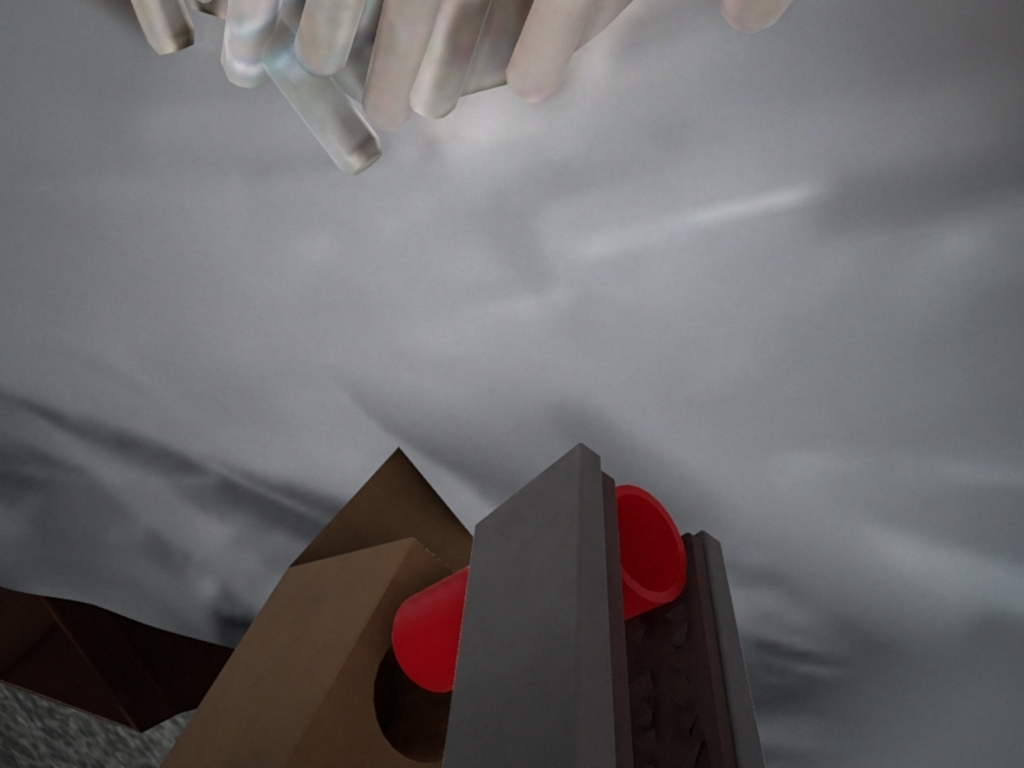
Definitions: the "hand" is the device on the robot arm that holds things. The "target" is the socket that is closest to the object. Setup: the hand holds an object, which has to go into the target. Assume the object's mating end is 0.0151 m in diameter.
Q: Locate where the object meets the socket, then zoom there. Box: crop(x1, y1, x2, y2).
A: crop(280, 238, 810, 768)
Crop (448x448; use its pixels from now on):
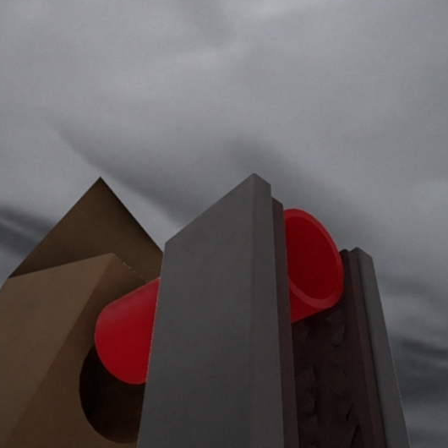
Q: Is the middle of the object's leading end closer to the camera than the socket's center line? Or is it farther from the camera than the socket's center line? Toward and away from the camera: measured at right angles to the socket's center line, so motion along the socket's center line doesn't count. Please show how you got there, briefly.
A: Leading end at (126, 342), socket at (127, 385)
Gap along the axis ≈ 4.6 mm
Pushed straight in, it lands at (112, 344)
Its miss has a component of 13.1 px closer to the camera
Scale that way ≈ 4.7 px/mm
Offset = 13.1 / 4.7 = 2.8 mm
Answer: Closer
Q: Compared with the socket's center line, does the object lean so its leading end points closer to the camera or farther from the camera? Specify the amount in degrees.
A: Closer, 6°
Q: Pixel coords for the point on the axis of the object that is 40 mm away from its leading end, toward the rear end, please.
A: (288, 266)
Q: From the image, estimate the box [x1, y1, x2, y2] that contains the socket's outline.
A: [78, 328, 172, 443]
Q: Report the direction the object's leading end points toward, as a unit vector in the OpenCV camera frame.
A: [-0.65, 0.44, 0.62]
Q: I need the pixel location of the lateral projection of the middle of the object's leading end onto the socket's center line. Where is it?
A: (141, 384)
